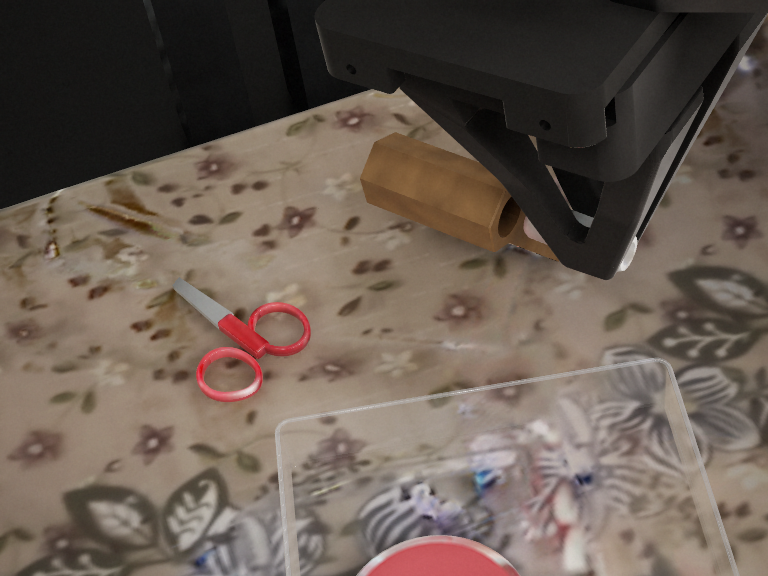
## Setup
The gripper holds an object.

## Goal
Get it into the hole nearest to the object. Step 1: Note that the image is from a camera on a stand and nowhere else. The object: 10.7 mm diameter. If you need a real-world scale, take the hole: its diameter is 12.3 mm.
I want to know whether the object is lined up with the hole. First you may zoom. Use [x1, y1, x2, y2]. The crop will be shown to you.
[480, 80, 710, 310]
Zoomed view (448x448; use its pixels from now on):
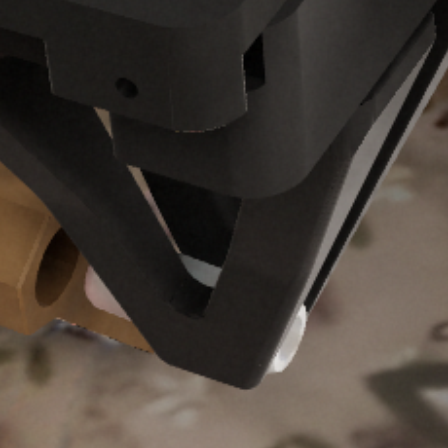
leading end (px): (101,266)
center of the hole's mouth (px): (58,264)
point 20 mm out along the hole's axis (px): (188,313)
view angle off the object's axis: 68.6 degrees
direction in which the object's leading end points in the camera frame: [-0.83, -0.36, 0.44]
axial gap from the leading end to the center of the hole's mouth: 0.0065 m
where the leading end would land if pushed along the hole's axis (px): (60,251)

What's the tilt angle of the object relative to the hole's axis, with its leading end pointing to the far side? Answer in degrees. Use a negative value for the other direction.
0.0

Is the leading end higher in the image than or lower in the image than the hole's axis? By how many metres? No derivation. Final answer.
0.0018 m higher

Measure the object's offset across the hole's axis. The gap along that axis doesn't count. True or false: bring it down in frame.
True

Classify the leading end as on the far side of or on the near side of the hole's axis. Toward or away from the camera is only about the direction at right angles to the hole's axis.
near side

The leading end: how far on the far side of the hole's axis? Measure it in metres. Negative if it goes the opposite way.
-0.0011
